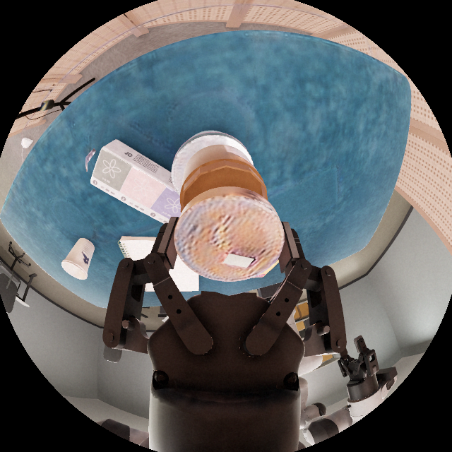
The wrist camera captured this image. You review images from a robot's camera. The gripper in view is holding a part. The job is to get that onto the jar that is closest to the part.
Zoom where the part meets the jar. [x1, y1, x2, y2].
[90, 90, 280, 280]
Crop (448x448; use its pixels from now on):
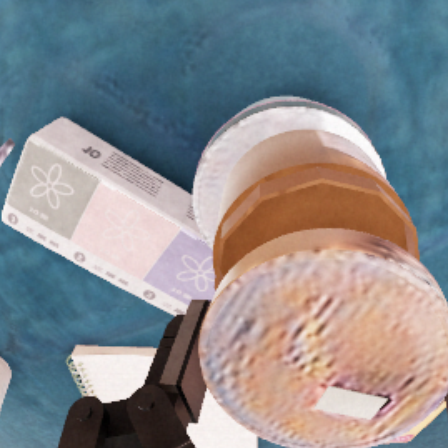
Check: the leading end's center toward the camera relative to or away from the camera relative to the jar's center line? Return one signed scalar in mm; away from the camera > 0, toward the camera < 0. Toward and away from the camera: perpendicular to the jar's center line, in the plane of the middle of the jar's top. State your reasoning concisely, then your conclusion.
Leading end at (328,344), jar at (320,278)
Gap along the axis ≈ 20.7 mm
Pushed straight on, it lands at (320,305)
Its miss has a component of 25.8 px away from the camera
Scale that way ≈ 2.09 px/mm
Offset = 25.8 / 2.09 = 12.3 mm
Final answer: +12.3
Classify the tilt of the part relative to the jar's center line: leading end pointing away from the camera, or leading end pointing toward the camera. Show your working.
If it were straight, the part would be seen about 47° from end-on
It's seen about 37° from end-on
Its rear end leans 47 - 37 = 10° toward the camera, so its leading end points away from the camera
Final answer: Away
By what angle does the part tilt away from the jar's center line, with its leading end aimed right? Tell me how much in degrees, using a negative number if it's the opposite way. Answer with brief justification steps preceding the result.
Leading end at (328,344)
10 mm back along its center line: (328,363)
If it were straight, that would be at (333,366)
The difference has a component of 3.7 px left
At about 3.1 px/mm, that's 3.7 / 3.1 = 1.2 mm
Its rear end leans asin(1.2 / 10) = 7° that way, so its leading end points right
Final answer: +7
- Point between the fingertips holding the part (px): (329,312)
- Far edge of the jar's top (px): (335,349)
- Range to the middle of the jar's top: 13.8 cm
